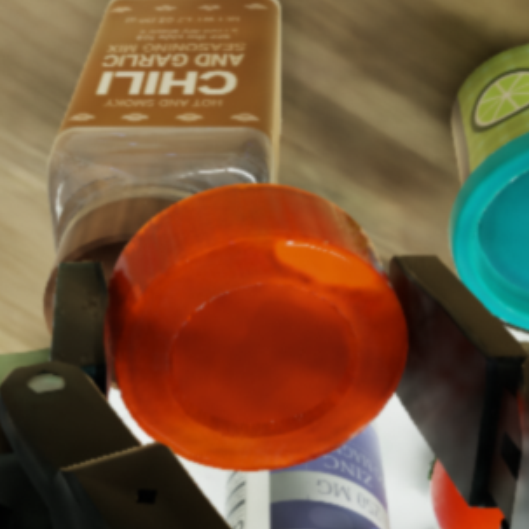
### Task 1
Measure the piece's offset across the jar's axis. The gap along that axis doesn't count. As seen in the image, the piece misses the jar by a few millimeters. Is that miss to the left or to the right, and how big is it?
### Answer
To the right, 15.7 mm
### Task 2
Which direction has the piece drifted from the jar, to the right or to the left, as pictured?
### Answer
It has drifted to the right.
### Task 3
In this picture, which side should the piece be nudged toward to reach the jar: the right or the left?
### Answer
It should be nudged toward the left.
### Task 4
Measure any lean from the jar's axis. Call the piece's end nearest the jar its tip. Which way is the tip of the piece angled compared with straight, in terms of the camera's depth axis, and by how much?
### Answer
Away from the camera, 5.9°
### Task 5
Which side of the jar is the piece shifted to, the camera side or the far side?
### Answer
The camera side, 13.4 mm.
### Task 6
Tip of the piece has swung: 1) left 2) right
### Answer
1
